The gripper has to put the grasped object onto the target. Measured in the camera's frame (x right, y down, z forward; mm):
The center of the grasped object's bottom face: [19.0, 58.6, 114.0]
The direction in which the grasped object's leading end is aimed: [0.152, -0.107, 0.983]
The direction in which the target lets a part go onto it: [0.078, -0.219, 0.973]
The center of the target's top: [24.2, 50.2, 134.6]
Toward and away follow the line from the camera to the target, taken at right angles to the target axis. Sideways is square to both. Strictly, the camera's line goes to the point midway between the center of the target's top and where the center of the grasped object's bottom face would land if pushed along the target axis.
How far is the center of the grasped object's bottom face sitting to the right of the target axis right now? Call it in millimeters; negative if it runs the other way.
-4.0

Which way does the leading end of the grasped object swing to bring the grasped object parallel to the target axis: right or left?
Left

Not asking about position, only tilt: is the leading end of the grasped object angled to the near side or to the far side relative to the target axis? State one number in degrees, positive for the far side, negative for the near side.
7.0

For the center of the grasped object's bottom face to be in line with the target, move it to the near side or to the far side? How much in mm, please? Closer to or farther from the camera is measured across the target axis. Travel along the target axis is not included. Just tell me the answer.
Near side, 3.0 mm
